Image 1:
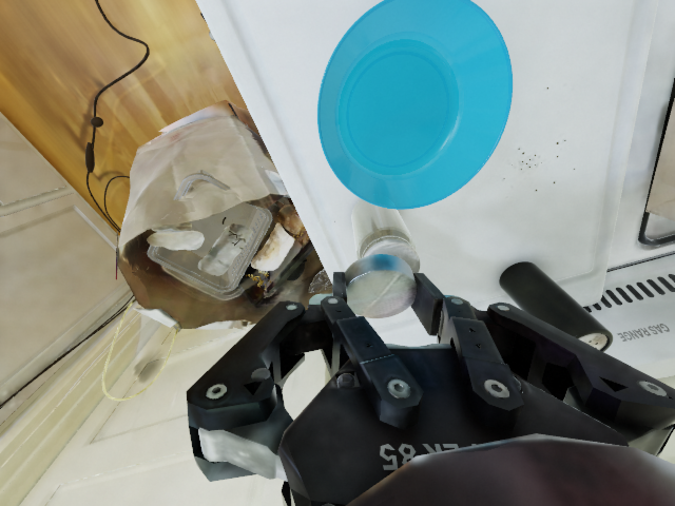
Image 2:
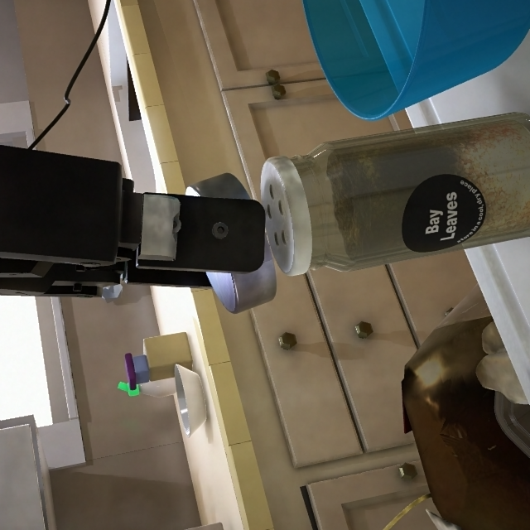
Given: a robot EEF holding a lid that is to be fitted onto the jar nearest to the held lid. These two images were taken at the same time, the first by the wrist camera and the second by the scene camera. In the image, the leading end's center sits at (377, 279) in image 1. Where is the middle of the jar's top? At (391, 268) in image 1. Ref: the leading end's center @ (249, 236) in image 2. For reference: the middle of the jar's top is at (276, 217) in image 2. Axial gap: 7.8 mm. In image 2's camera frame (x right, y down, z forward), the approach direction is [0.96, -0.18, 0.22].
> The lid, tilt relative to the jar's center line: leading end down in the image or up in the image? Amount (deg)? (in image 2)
9.1° up

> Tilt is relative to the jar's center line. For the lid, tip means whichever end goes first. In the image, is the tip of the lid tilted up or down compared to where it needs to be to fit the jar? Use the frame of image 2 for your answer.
up

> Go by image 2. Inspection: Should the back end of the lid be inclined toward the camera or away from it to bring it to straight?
The back end should be inclined 1.7° away from the camera.

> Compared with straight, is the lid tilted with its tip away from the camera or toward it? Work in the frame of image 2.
It's tilted with its tip away from the camera.

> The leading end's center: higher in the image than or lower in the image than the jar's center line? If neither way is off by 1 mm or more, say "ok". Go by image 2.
Lower

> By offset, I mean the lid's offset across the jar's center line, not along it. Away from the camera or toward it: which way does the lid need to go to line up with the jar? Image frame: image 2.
toward

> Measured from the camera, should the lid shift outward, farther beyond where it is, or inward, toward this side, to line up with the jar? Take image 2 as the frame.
Inward

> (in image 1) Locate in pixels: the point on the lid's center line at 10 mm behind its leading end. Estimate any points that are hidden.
(379, 291)

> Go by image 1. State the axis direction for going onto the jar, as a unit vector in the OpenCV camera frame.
[-0.01, -0.52, 0.86]

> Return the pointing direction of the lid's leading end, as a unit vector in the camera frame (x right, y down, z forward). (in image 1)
[-0.01, -0.65, 0.76]

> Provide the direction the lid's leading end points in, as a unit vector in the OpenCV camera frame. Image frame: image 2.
[0.91, -0.33, 0.24]

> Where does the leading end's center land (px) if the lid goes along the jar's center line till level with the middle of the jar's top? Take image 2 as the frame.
(272, 232)

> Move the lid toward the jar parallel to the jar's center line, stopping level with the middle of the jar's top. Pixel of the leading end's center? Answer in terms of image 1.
(375, 272)

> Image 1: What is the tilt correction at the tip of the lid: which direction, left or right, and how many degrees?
Left, 2.5°

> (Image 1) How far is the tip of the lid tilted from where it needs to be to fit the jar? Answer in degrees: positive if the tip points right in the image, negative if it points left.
+2.5°
